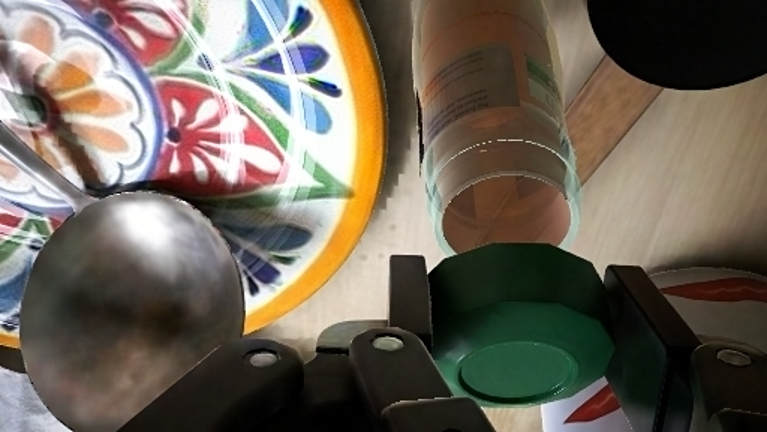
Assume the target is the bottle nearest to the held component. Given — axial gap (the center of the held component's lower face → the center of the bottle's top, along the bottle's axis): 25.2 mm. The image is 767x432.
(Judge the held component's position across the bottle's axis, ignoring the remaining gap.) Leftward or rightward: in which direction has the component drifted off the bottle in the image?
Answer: Leftward

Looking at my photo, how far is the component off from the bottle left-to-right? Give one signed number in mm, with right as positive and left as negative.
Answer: -1.8 mm

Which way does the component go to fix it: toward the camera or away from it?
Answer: Away from the camera, 1.6 mm.

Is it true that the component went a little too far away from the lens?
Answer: No

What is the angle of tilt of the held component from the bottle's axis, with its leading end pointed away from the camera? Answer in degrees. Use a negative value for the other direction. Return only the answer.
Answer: -5.4
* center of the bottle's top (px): x=506, y=226
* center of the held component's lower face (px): x=507, y=302
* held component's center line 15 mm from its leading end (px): x=514, y=364
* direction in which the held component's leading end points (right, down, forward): [0.02, -0.74, 0.67]
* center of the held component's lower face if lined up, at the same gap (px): x=516, y=307
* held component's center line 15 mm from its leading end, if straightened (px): x=514, y=360
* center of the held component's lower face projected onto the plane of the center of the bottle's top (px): x=498, y=222
